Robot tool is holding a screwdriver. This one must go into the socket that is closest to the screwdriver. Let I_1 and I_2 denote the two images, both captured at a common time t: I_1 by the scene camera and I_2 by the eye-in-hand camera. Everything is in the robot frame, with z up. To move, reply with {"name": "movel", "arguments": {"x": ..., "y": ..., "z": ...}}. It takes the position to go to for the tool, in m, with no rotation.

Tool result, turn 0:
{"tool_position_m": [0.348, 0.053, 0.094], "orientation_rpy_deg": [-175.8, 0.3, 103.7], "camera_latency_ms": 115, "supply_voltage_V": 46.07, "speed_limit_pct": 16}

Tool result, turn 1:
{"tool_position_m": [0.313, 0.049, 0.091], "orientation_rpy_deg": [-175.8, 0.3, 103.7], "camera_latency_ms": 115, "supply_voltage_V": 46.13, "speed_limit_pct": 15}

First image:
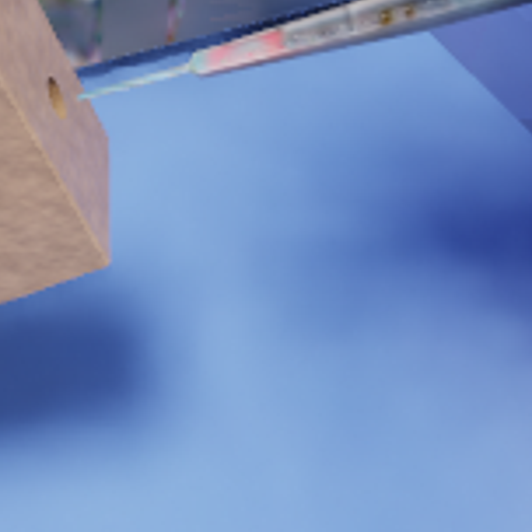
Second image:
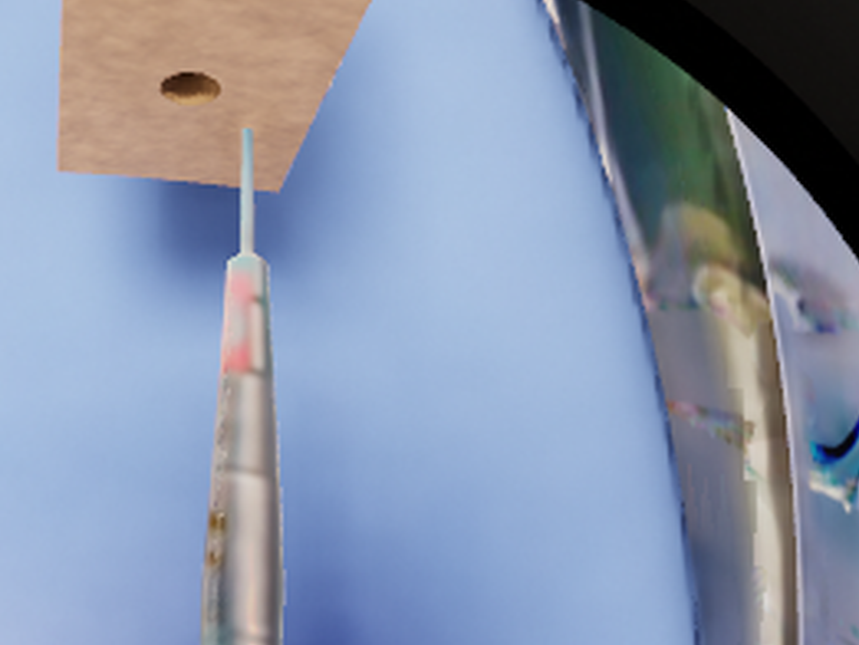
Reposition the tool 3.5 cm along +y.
{"name": "movel", "arguments": {"x": 0.313, "y": 0.084, "z": 0.091}}
